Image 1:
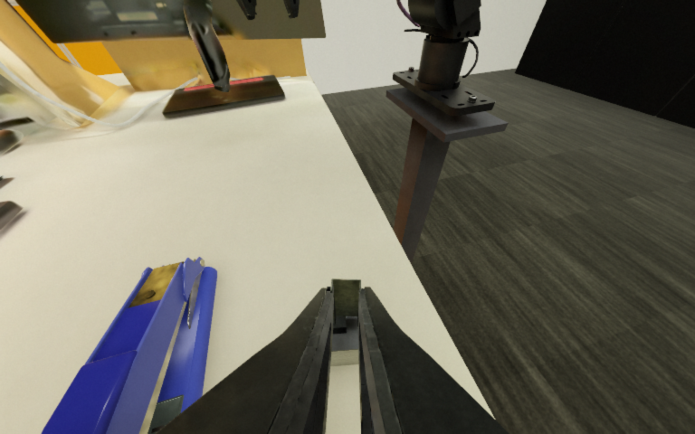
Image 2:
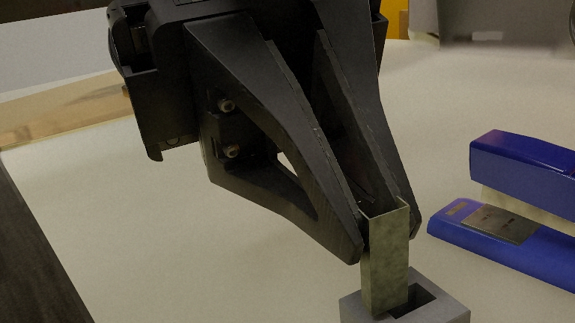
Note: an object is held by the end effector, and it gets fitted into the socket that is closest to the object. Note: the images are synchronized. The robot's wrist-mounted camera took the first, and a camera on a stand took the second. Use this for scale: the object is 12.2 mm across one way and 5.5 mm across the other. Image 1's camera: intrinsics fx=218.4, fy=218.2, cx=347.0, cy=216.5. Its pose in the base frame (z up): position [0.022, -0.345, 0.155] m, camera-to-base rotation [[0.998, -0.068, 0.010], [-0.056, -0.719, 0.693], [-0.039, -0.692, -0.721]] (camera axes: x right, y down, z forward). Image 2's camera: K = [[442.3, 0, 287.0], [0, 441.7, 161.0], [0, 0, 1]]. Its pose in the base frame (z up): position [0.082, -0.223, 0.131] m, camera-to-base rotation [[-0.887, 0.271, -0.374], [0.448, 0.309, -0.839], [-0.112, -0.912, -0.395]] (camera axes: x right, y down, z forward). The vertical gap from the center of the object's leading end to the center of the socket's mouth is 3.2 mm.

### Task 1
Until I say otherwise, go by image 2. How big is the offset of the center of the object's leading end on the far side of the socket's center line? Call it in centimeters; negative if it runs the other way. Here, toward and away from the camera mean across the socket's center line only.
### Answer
-0.55
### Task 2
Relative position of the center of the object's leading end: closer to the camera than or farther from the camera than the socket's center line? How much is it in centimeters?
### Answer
0.55 cm closer
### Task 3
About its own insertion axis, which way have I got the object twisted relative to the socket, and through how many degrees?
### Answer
Clockwise, through 5 degrees.
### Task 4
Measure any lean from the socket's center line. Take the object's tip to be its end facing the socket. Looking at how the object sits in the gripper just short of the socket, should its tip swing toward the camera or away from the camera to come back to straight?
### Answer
Its tip should swing 5° toward the camera.
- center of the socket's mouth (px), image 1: [330, 324]
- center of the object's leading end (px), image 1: [346, 320]
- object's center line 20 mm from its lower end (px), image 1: [346, 301]
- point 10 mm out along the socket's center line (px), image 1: [328, 317]
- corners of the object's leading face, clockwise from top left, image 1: [335, 314], [358, 315], [358, 326], [334, 325]
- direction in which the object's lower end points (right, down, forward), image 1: [0.00, 0.74, 0.67]
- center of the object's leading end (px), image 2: [384, 303]
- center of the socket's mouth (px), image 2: [406, 300]
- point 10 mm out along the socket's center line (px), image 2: [406, 273]
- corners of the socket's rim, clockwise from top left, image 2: [376, 301], [416, 282], [437, 298], [395, 319]
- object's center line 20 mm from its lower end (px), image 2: [384, 249]
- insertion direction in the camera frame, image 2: [0.11, 0.91, 0.40]
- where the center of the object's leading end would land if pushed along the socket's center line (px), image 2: [385, 311]
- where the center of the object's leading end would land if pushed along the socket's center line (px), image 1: [346, 322]
